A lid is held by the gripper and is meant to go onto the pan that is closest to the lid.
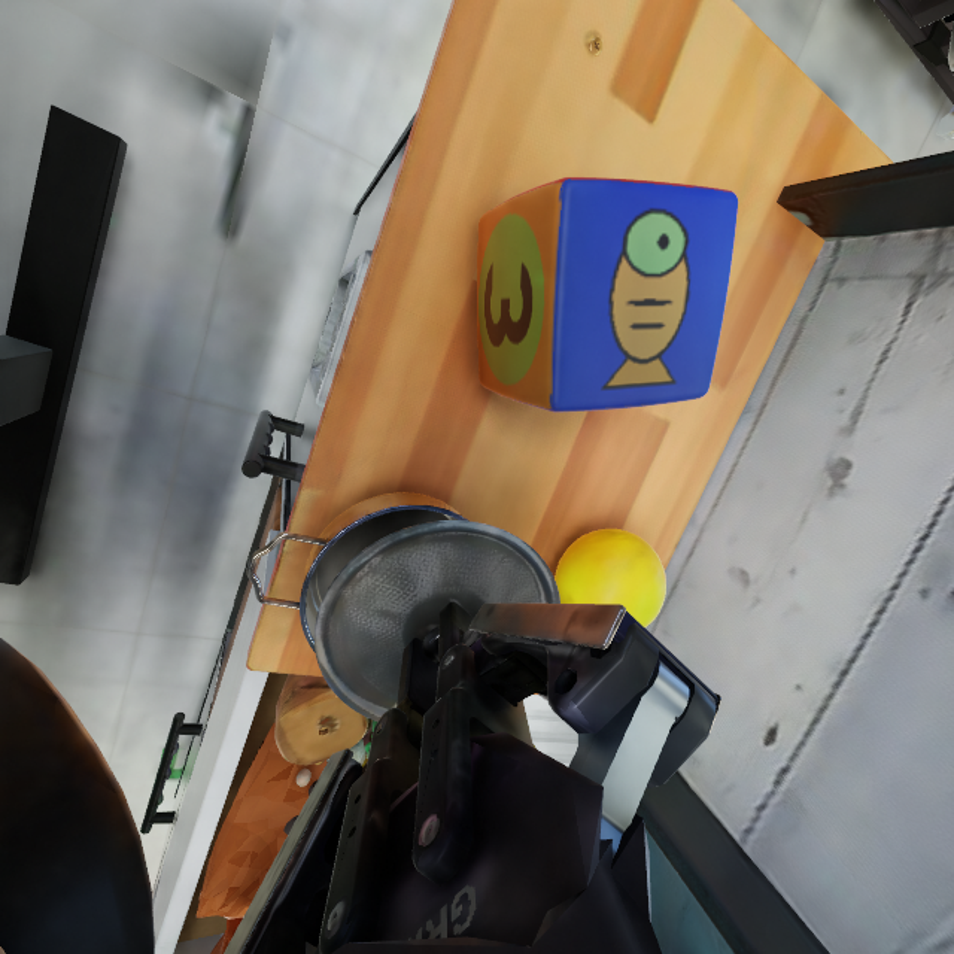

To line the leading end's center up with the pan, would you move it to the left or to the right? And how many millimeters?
9.3 mm left
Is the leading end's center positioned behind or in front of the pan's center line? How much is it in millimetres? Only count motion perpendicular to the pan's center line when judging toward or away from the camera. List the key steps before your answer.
Leading end at (443, 629), pan at (406, 599)
Gap along the axis ≈ 46.4 mm
Pushed straight on, it lands at (416, 574)
Its miss has a component of 18.2 px toward the viewer
Scale that way ≈ 1.73 px/mm
Offset = 18.2 / 1.73 = 10.5 mm
=> 10.5 mm in front
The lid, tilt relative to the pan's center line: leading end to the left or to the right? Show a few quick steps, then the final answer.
Leading end at (443, 629)
10 mm back along its center line: (446, 646)
If it were straight, that would be at (450, 644)
The difference has a component of 3.7 px to the left
At about 2.65 px/mm, that's 3.7 / 2.65 = 1.4 mm
Its rear end leans asin(1.4 / 10) = 8° that way, so its leading end points to the right
=> Right
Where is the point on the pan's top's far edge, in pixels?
(438, 670)
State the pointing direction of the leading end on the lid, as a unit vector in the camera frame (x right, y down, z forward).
[-0.21, -0.34, 0.92]
